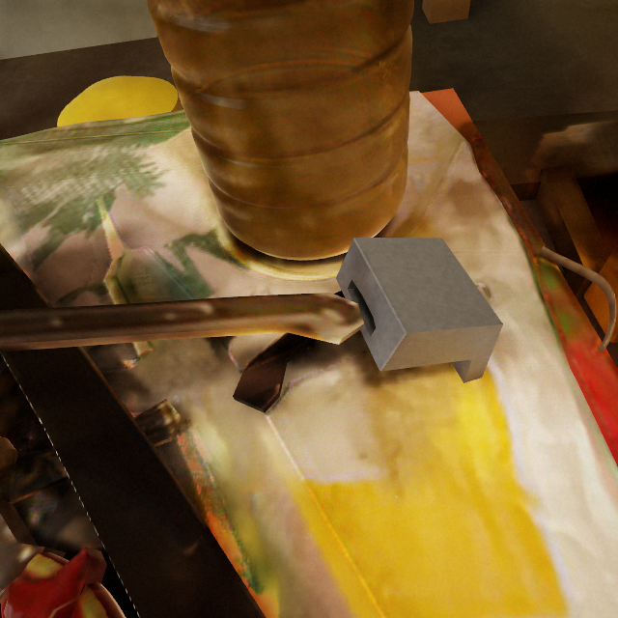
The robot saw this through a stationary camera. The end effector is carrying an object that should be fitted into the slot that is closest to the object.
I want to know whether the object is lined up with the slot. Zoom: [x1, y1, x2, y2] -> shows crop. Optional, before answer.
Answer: [130, 160, 440, 470]
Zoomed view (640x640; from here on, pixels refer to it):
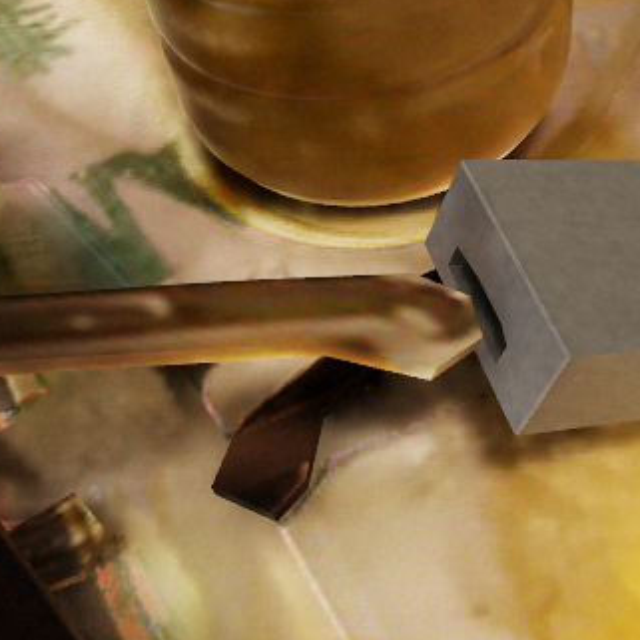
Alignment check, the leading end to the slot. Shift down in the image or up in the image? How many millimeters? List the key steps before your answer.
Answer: Leading end at (476, 318), slot at (477, 301)
Gap along the axis ≈ 1.2 mm
Pushed straight in, it lands at (483, 318)
Its miss has a component of 17.6 px down in the image
Scale that way ≈ 6.95 px/mm
Offset = 17.6 / 6.95 = 2.5 mm
Final answer: 2.5 mm up
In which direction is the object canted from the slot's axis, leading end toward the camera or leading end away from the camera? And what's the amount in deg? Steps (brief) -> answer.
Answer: If it were straight, the object would be seen about 60° from end-on
It's seen about 59° from end-on
Its back end leans 60 - 59 = 1° toward the camera, so its leading end points away from the camera
Final answer: 1 degree away
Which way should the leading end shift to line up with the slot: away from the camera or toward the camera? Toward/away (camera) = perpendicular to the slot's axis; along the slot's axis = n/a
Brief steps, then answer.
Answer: Leading end at (476, 318), slot at (477, 301)
Gap along the axis ≈ 1.2 mm
Pushed straight in, it lands at (483, 318)
Its miss has a component of 4.7 px toward the camera
Scale that way ≈ 3.53 px/mm
Offset = 4.7 / 3.53 = 1.3 mm
Final answer: Away
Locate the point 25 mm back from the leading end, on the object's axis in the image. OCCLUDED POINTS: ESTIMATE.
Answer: (312, 331)
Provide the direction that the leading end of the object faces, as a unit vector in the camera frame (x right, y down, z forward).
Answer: [0.91, -0.06, 0.41]
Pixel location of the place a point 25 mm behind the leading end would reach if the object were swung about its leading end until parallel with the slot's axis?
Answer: (311, 330)
